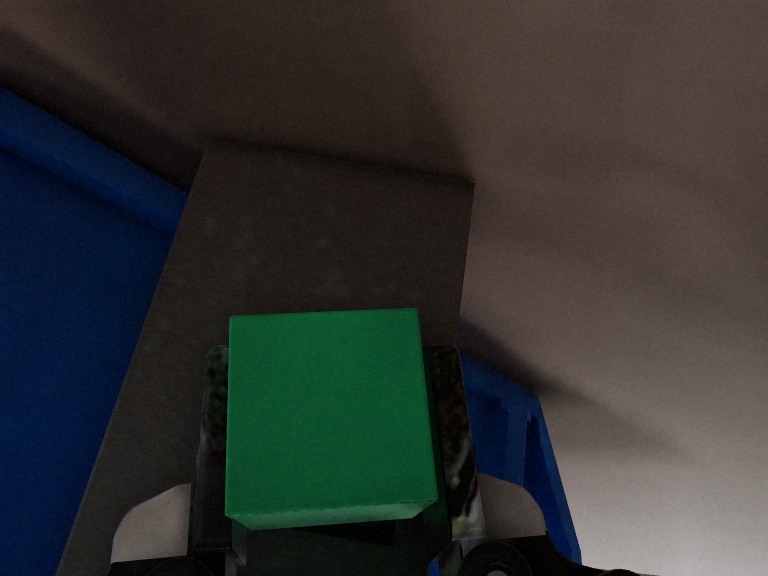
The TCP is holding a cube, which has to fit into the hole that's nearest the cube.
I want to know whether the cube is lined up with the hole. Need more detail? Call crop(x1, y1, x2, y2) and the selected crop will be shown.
crop(140, 256, 460, 576)
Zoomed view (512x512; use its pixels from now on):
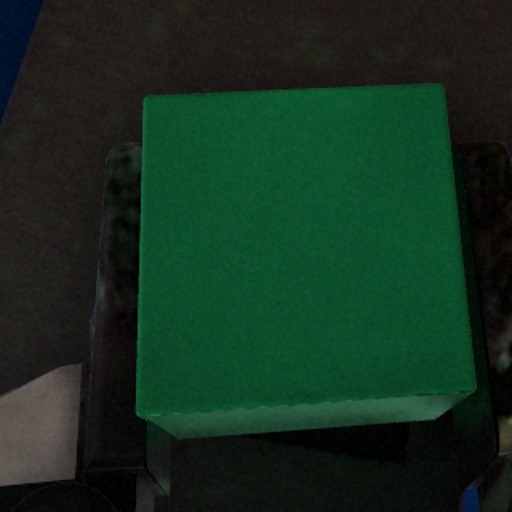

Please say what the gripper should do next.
Roll the cube 13.6° clockwise, as seen from its back end. Then push it straight in.

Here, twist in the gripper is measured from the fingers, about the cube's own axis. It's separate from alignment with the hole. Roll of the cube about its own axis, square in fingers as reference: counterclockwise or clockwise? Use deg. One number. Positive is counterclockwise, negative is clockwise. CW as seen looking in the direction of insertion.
+1.4

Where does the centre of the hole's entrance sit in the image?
(301, 306)

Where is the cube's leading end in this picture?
(302, 297)

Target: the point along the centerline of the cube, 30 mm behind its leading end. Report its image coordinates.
(302, 246)

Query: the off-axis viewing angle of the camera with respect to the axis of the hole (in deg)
10.9°

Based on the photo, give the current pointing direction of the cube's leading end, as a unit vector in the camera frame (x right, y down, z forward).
[-0.08, 0.42, 0.91]

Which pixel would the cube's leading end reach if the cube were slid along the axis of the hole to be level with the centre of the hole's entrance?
(303, 306)

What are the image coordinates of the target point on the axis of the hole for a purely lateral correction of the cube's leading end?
(300, 297)

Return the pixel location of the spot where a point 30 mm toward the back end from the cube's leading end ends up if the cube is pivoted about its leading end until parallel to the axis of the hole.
(298, 244)
